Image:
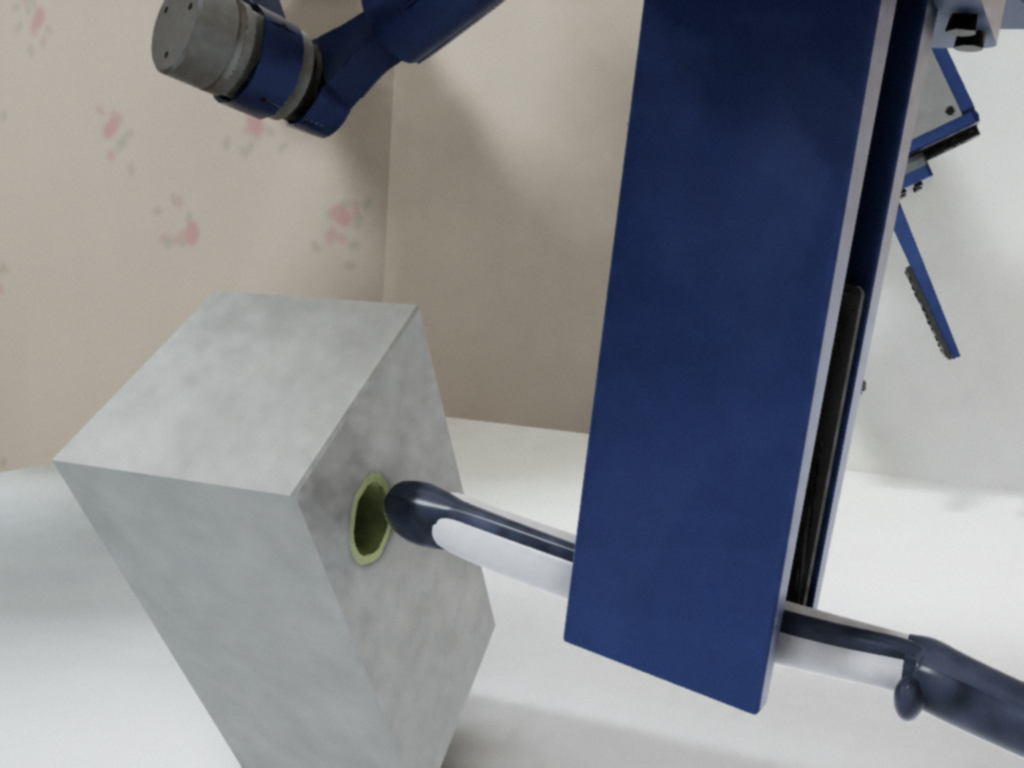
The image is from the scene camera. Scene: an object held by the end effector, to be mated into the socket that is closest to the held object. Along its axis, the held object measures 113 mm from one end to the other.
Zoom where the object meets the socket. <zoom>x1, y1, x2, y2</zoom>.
<zoom>250, 320, 610, 680</zoom>
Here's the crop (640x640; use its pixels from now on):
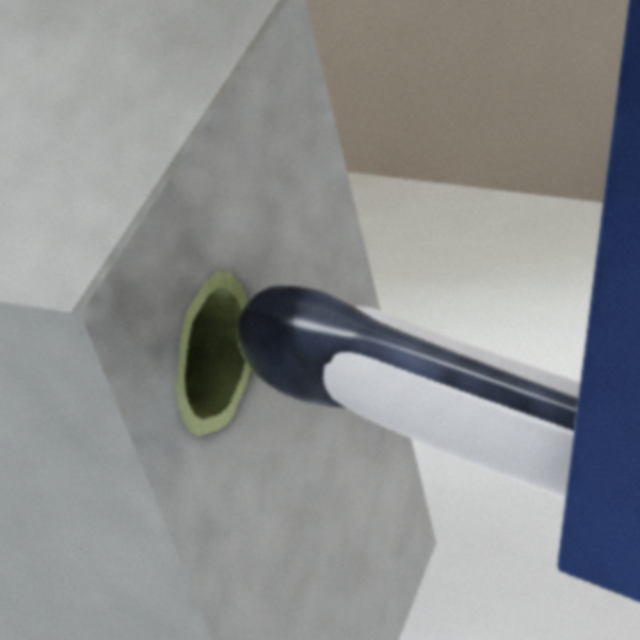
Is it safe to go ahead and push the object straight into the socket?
No. Swing the object's rear end 7.5 deg up in the image and 13.3 deg away from the camera, pivoting on its leading end. Move the object 2.8 mm down in the image and 0.9 mm towards the camera. Then push it straight in.
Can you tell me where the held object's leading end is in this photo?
(261, 329)
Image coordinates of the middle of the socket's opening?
(216, 354)
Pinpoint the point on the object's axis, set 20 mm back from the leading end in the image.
(434, 385)
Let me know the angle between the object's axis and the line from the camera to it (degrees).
52.2
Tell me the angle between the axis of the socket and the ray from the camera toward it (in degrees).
63.8
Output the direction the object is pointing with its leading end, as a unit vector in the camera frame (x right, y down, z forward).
[-0.82, -0.17, 0.54]
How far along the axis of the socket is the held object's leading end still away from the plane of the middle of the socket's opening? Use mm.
3.7 mm
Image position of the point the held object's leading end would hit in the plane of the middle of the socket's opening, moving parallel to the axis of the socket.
(226, 324)
